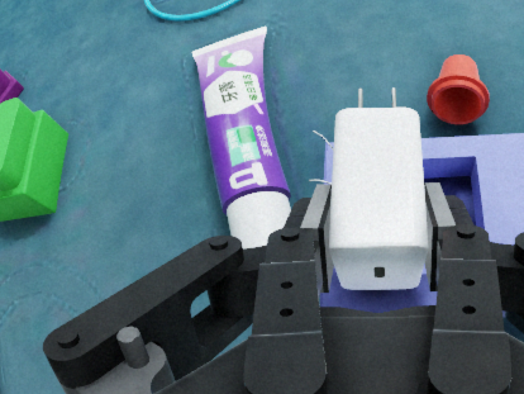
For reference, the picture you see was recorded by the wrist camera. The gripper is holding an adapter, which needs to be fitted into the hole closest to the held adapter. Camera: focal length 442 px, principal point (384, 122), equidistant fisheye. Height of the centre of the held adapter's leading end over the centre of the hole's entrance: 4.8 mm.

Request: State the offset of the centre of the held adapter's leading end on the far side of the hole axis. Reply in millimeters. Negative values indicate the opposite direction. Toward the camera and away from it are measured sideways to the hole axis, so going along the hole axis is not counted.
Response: -10
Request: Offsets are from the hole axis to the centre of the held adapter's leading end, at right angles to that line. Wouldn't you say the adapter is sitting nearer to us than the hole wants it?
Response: Yes
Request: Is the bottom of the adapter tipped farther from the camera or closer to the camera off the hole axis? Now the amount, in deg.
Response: Closer, 5°
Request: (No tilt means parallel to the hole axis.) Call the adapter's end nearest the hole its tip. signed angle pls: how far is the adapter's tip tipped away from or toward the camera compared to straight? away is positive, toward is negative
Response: -5°
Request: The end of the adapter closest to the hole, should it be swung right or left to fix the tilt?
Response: It should be swung right.
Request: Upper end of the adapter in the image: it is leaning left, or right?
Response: right
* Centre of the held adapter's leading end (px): (379, 230)
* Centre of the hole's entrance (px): (446, 212)
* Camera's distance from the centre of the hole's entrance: 19.0 cm
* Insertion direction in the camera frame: [0.06, 0.52, 0.85]
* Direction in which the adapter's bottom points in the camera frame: [0.00, 0.59, 0.81]
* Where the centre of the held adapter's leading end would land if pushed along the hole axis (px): (380, 234)
